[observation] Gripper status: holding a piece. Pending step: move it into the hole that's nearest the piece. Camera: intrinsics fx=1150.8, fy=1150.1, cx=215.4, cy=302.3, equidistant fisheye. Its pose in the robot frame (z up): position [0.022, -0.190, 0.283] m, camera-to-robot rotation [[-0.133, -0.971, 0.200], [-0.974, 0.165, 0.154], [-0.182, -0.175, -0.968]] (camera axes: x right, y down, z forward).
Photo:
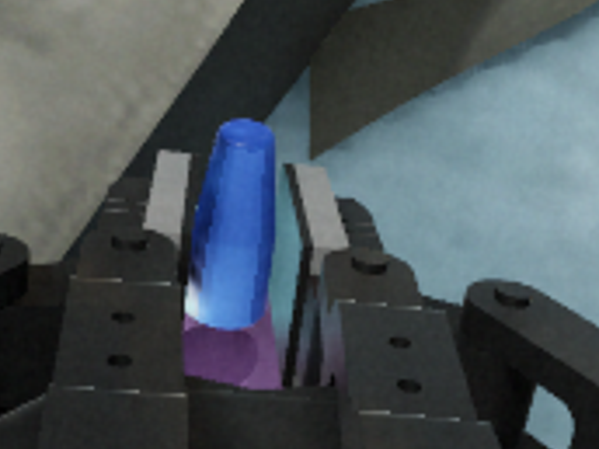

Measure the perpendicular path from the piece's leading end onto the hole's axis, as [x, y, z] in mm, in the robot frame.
[0.8, 5.0, -0.2]

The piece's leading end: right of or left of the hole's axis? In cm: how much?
Right, 0.49 cm

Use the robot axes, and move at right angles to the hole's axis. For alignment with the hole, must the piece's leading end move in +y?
Yes

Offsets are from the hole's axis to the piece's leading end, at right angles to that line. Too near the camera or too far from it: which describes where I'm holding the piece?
Too near the camera.

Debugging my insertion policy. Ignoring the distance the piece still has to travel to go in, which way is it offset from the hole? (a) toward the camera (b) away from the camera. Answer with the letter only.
a

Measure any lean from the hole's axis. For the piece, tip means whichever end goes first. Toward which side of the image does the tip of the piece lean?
Left

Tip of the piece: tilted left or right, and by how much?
Left by 15.6°

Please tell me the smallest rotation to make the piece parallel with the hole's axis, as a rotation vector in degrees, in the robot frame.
[-12, -4, 9]

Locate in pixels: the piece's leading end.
(224,304)

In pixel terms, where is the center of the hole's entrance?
(207,358)

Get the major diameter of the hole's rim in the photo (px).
106 px

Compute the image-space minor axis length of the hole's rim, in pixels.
70 px

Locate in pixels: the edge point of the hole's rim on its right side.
(258,347)

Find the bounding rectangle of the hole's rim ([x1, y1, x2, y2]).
[155, 323, 259, 396]

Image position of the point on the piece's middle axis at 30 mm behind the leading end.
(245,150)

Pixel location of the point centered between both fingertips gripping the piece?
(235,230)

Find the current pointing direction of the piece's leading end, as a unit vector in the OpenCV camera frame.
[-0.10, 0.80, 0.59]

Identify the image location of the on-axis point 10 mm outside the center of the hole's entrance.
(197,316)

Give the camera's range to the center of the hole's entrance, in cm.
20.5 cm

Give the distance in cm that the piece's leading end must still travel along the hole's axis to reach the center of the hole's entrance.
1.27 cm

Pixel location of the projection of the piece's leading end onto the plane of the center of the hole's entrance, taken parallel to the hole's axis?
(235,358)

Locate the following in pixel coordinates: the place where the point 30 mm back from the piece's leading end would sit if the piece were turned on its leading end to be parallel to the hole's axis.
(193,157)
